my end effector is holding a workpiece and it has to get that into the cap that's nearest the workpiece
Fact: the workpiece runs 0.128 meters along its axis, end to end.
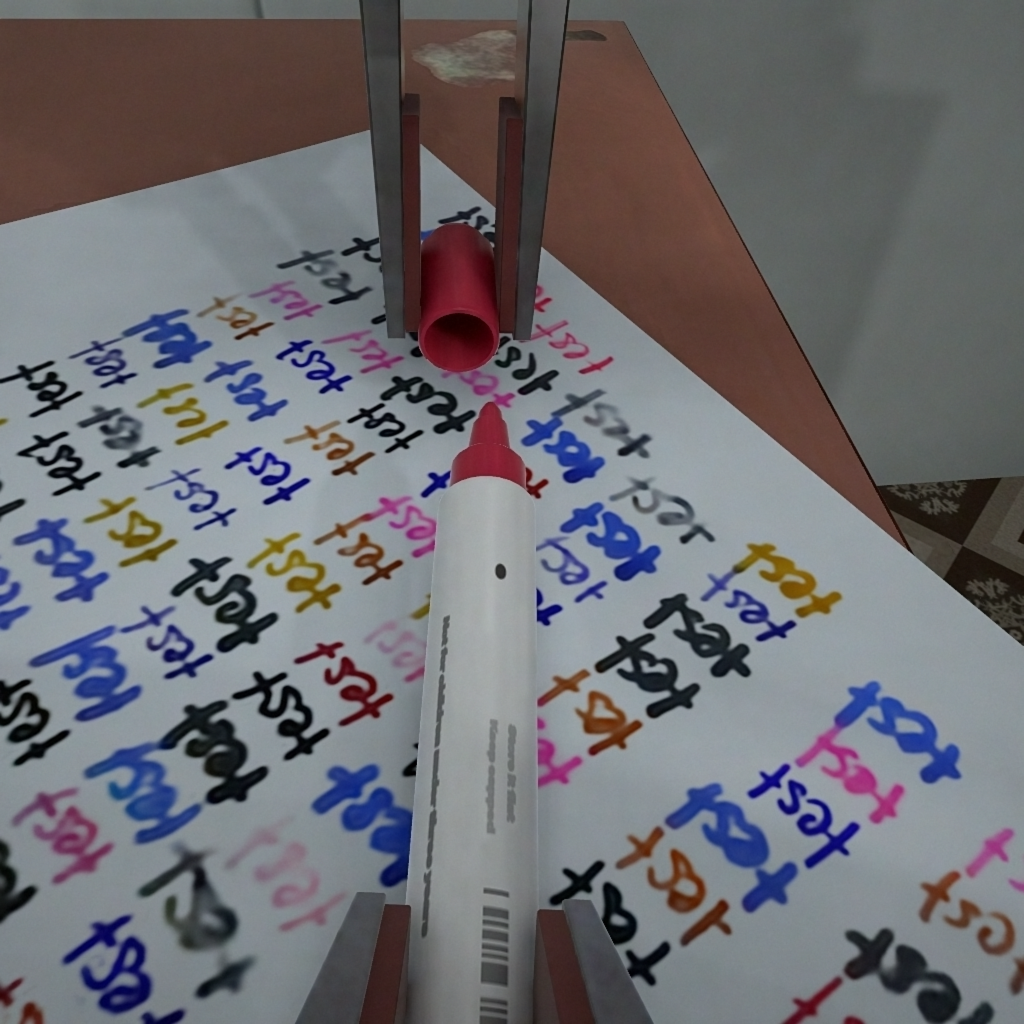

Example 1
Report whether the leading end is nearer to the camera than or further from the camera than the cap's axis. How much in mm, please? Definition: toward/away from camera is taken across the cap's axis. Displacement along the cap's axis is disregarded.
Nearer, 0.2 mm

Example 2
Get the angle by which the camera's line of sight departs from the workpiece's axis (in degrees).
41°

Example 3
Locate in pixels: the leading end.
(490, 403)

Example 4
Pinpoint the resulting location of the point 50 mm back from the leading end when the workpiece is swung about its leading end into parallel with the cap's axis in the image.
(504, 618)

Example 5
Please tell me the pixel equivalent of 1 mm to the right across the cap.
5.0

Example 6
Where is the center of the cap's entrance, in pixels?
(459, 341)

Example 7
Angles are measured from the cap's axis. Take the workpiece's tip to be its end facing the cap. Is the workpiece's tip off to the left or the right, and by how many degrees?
The right, 4°

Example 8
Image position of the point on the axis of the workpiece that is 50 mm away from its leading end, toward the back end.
(482, 619)

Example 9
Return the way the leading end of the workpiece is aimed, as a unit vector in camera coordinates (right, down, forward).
[0.01, -0.74, 0.67]

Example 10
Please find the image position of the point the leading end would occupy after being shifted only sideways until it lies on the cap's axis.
(461, 405)

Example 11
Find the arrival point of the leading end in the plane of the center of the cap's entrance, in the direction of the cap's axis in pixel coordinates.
(486, 339)

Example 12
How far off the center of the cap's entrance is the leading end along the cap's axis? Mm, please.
19.2 mm
